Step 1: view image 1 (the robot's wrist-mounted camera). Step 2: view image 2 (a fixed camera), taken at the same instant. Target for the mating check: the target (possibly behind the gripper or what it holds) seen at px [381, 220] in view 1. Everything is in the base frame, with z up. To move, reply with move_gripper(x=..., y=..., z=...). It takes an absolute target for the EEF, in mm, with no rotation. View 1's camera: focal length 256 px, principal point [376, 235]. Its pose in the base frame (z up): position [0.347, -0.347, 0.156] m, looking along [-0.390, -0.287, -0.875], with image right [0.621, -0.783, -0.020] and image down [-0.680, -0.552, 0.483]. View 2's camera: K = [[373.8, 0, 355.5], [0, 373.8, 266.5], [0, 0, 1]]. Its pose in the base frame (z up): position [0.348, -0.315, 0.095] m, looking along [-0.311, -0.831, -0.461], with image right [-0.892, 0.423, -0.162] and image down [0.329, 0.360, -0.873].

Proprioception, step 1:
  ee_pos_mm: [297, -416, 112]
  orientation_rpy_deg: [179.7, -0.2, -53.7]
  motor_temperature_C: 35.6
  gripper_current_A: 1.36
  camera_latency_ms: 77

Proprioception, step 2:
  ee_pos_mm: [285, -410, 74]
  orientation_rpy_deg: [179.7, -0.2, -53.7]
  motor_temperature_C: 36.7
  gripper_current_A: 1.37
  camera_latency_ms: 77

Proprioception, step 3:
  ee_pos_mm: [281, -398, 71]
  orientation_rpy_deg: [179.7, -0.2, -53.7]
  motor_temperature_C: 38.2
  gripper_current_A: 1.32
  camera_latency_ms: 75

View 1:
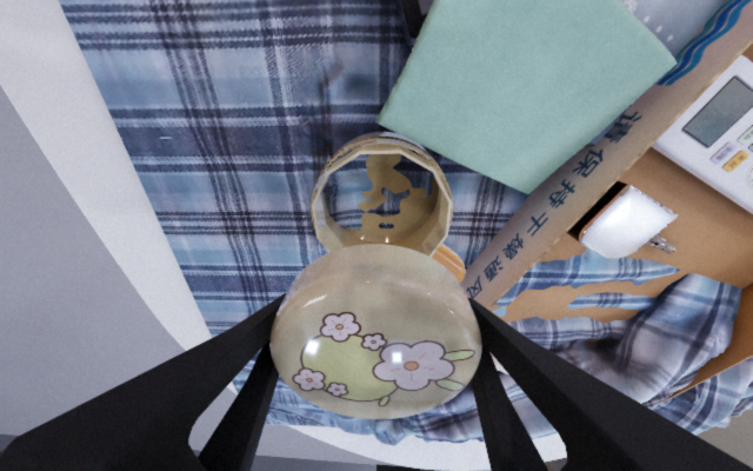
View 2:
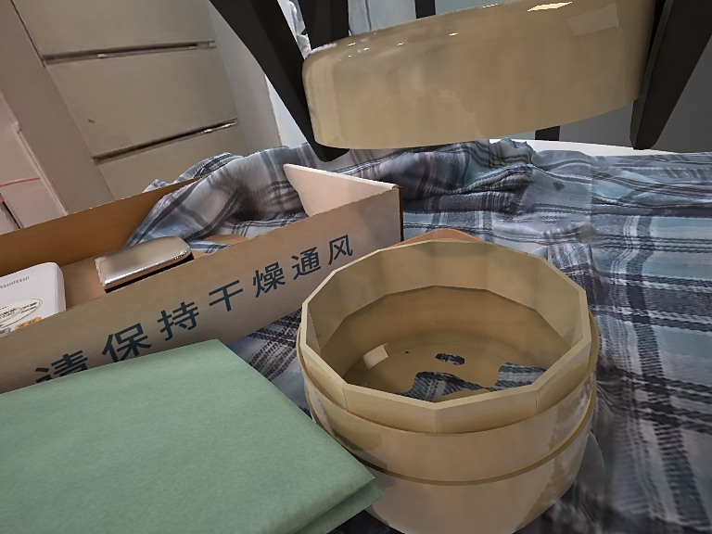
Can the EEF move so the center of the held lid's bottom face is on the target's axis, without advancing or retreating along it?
move_gripper(x=303, y=-382, z=71)
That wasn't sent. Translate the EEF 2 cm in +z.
move_gripper(x=281, y=-398, z=91)
